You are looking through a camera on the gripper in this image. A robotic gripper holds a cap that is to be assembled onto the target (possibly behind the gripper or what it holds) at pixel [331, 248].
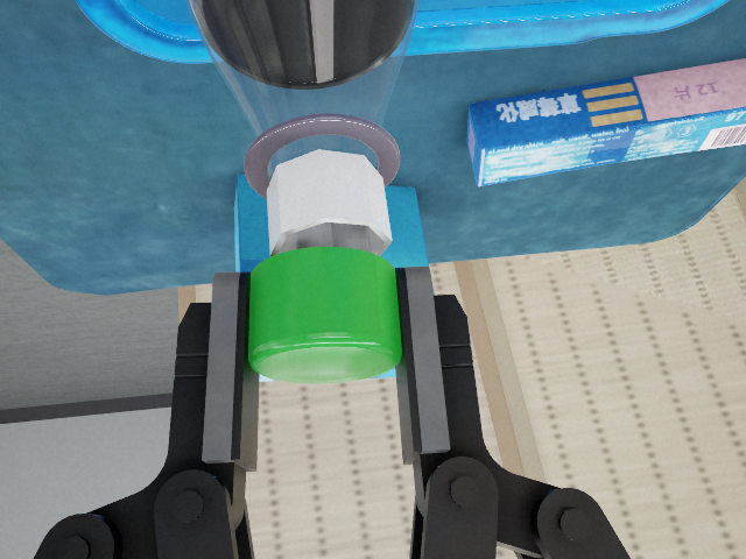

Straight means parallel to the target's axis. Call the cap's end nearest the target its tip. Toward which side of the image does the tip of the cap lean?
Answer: Right

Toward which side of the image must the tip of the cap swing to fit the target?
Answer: Left

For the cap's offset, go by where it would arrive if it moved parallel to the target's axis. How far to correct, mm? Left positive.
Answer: -2 mm

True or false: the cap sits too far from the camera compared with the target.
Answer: True
